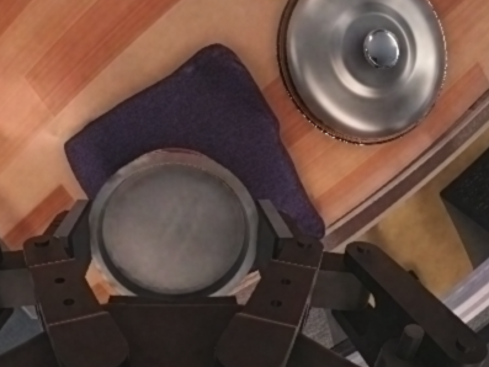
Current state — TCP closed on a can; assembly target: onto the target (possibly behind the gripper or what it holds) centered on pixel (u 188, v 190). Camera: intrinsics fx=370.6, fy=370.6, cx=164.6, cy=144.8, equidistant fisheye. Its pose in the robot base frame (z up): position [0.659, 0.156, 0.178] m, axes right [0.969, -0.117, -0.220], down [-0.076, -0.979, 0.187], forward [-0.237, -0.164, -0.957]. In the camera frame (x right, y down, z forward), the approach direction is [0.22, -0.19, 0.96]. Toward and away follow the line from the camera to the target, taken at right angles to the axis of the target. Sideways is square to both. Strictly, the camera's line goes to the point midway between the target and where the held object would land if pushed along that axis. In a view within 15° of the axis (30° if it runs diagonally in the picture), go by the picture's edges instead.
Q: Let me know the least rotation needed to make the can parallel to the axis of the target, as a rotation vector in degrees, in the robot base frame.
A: [2, -11, 0]
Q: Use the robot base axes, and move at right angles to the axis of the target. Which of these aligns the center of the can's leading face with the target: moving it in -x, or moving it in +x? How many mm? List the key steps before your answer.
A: Move right ≈ 1.2 mm, along [0.84, -0.54, 0.00]
Move away from the camera ≈ -9.6 mm, along [-0.54, -0.84, 0.00]
x: 1.2 × 0.84 + -9.6 × -0.54 = 6.2 mm
Answer: +x, 6.2 mm
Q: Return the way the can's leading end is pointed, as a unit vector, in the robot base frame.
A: [-0.19, -0.03, -0.98]
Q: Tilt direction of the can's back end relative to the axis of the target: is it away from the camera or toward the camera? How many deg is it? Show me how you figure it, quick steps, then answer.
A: Leading end at (173, 213)
30 mm back along its center line: (172, 238)
If it were straight, that would be at (158, 240)
The difference has a component of 8.5 px toward the camera
At about 2.27 px/mm, that's 8.5 / 2.27 = 3.7 mm
Its back end leans asin(3.7 / 30) = 7° that way, so its leading end points away from the camera
Answer: Toward, 7 degrees
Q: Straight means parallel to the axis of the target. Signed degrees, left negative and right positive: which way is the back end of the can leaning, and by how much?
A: +8°
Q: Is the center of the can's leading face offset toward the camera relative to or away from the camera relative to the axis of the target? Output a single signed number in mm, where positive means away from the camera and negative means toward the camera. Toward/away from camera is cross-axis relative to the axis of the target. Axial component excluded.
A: 9.6
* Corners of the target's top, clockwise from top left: (53, 136), (230, 35), (330, 242), (153, 309)
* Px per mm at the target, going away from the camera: 2.0
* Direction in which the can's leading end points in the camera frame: [0.03, -0.14, 0.99]
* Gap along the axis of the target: 9.9 mm
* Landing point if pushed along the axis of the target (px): (177, 205)
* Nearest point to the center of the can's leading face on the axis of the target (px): (185, 197)
